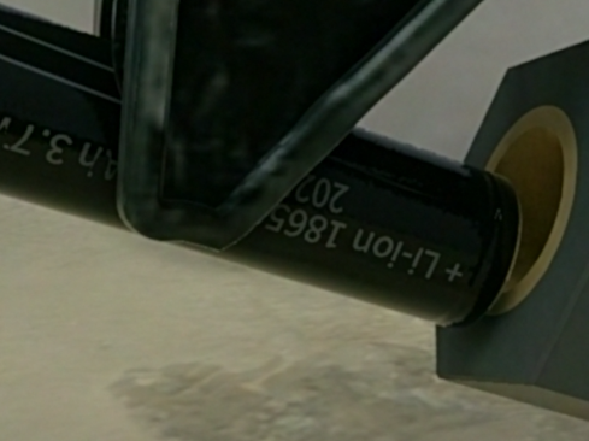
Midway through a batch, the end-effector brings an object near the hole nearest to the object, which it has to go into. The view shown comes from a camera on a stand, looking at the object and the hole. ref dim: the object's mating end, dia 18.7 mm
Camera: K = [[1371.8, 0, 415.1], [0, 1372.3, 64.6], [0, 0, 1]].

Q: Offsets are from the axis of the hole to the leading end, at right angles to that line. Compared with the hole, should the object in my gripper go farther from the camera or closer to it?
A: It should go closer to the camera.

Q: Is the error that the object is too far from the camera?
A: Yes

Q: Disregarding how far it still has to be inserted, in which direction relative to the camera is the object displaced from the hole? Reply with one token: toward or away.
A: away

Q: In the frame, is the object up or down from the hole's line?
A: It's down from the line in the frame.
